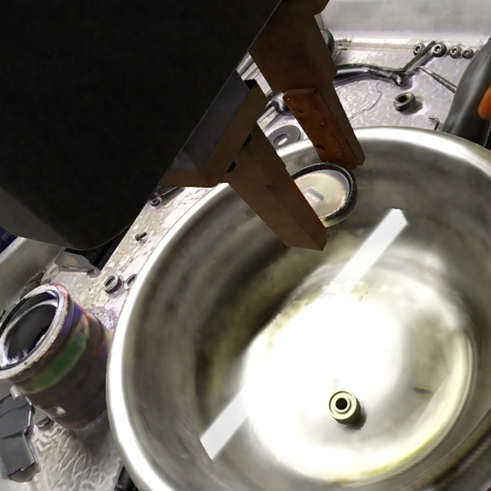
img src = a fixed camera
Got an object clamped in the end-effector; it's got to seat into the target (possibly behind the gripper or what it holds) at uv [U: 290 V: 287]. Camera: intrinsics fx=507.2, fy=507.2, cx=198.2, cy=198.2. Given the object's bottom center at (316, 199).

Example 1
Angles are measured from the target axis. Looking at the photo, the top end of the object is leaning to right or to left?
right
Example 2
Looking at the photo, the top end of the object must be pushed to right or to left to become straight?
left
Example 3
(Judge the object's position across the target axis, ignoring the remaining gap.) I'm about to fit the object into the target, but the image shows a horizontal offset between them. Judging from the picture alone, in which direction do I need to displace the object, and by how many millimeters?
Left, 22.6 mm.
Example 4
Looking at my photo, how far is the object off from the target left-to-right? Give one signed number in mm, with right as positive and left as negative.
+22.6 mm
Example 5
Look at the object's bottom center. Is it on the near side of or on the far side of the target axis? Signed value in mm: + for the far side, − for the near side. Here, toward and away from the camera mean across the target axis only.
23.3
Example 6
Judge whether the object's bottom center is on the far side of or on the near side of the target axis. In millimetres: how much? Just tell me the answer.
23.3 mm to the far side
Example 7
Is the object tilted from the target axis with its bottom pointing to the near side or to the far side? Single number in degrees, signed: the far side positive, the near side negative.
7
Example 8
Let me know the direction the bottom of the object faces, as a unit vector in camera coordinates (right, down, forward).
[0.44, 0.62, 0.65]
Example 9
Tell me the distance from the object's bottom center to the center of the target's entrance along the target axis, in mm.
3.5
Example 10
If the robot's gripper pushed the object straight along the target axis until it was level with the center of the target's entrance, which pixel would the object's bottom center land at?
(320, 206)
